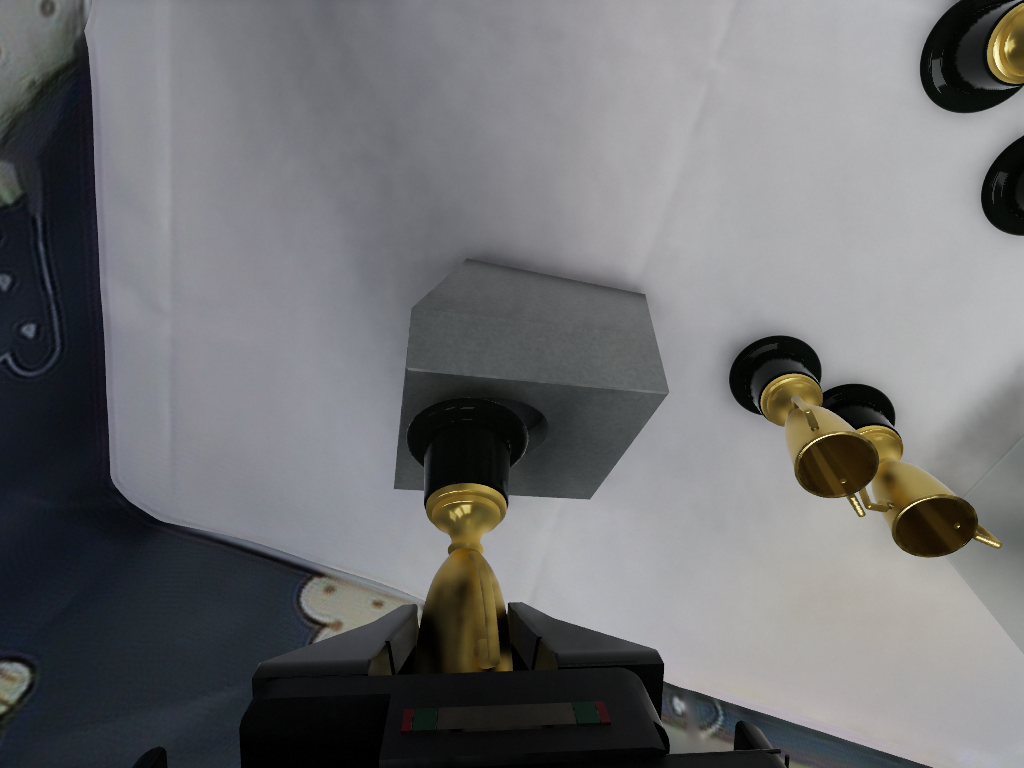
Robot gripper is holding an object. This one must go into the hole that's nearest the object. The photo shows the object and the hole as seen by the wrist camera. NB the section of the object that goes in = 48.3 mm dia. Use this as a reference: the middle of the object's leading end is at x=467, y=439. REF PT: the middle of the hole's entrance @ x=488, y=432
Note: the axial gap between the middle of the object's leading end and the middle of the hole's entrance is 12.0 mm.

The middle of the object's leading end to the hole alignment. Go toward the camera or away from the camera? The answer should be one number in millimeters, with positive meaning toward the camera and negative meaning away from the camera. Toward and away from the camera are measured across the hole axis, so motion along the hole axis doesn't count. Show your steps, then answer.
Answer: Leading end at x=467, y=439, hole at x=488, y=432
Gap along the axis ≈ 12.0 mm
Pushed straight in, it lands at x=467, y=414
Its miss has a component of 18.1 px toward the camera
Scale that way ≈ 1.27 px/mm
Offset = 18.1 / 1.27 = 14.3 mm
Answer: -14.3
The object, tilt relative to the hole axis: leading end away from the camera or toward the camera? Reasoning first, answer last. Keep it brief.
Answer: Leading end at x=467, y=439
50 mm back along its center line: x=465, y=553
If it were straight, that would be at x=467, y=563
The difference has a component of 7.9 px toward the camera
At about 1.01 px/mm, that's 7.9 / 1.01 = 7.8 mm
Its rear end leans asin(7.8 / 50) = 9° that way, so its leading end points away from the camera
Answer: Away
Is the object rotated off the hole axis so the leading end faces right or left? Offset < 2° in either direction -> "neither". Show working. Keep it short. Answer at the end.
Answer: Leading end at x=467, y=439
50 mm back along its center line: x=465, y=553
If it were straight, that would be at x=467, y=563
The difference has a component of 1.0 px left
At about 2.93 px/mm, that's 1.0 / 2.93 = 0.3 mm
Its rear end leans asin(0.3 / 50) = 0° that way
Answer: neither
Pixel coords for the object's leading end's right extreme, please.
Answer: x=528, y=438
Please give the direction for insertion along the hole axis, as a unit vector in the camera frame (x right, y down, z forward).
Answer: [-0.04, -0.81, 0.59]
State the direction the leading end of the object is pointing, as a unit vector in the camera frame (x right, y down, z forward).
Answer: [-0.04, -0.70, 0.71]
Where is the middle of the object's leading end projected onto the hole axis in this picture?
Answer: x=488, y=456
